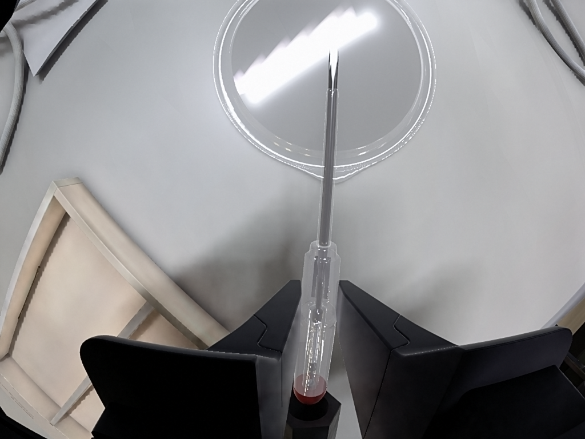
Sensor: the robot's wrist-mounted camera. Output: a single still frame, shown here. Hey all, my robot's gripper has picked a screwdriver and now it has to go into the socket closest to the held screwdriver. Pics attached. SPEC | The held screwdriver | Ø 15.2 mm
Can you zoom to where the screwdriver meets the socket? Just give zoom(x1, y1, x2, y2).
zoom(250, 279, 410, 439)
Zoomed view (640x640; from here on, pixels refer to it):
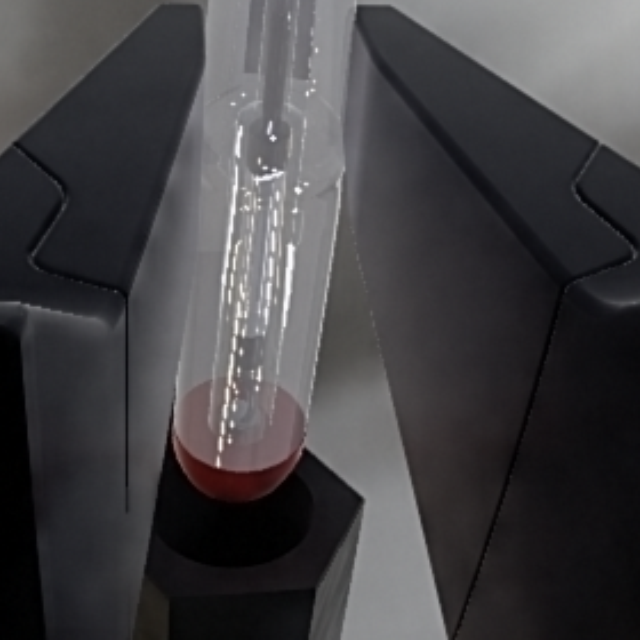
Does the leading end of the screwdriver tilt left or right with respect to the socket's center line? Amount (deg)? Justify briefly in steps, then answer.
Leading end at (234, 467)
50 mm back along its center line: (269, 136)
If it were straight, that would be at (255, 110)
The difference has a component of 15.3 px right
At about 10.51 px/mm, that's 15.3 / 10.51 = 1.5 mm
Its back end leans asin(1.5 / 50) = 2° that way, so its leading end points left
Final answer: left, 2°
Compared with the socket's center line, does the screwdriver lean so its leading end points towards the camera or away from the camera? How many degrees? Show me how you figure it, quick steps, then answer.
Leading end at (234, 467)
50 mm back along its center line: (269, 136)
If it were straight, that would be at (255, 110)
The difference has a component of 22.6 px towards the camera
At about 5.16 px/mm, that's 22.6 / 5.16 = 4.4 mm
Its back end leans asin(4.4 / 50) = 5° that way, so its leading end points away from the camera
Final answer: away, 5°
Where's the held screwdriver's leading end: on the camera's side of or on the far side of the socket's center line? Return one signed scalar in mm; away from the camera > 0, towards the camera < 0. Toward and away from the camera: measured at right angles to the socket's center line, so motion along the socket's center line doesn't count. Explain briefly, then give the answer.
Leading end at (234, 467), socket at (231, 506)
Gap along the axis ≈ 6.9 mm
Pushed straight in, it lands at (232, 504)
Its miss has a component of 2.7 px away from the camera
Scale that way ≈ 5.82 px/mm
Offset = 2.7 / 5.82 = 0.5 mm
Final answer: 0.5
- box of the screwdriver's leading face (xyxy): [181, 428, 287, 507]
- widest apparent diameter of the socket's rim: 166 px
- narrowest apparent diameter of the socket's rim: 116 px
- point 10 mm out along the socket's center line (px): (234, 452)
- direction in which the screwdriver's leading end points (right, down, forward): [-0.03, 0.95, 0.30]
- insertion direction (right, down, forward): [-0.01, 0.98, 0.22]
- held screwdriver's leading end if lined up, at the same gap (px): (233, 469)
